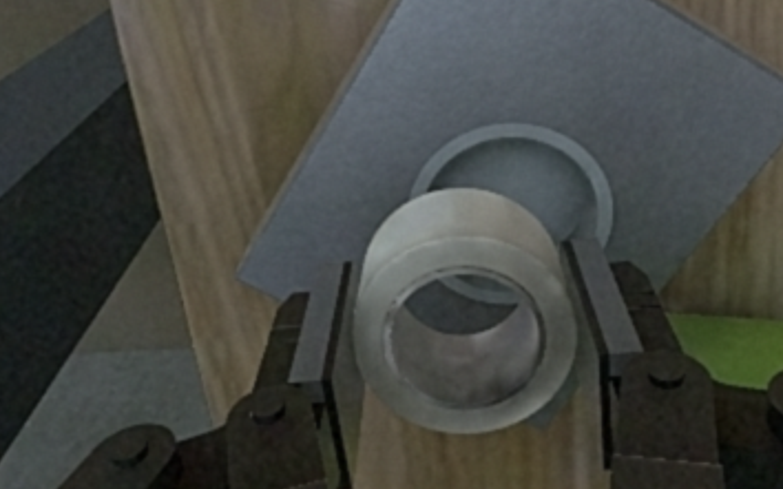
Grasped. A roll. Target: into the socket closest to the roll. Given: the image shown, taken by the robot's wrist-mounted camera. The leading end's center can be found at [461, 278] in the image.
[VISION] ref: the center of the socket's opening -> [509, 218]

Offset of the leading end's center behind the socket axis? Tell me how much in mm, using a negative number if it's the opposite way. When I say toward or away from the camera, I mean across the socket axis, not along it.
-2.6
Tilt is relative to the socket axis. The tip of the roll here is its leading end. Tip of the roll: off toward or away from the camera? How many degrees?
Away, 4°
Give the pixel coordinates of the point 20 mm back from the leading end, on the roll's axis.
[463, 331]
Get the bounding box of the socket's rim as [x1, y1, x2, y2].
[422, 137, 598, 292]
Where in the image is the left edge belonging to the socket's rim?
[422, 224]
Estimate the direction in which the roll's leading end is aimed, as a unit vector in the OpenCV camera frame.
[0.02, -0.31, 0.95]
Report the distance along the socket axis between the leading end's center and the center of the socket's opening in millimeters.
28.0 mm
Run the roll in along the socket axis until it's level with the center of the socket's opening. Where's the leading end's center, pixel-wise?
[459, 212]
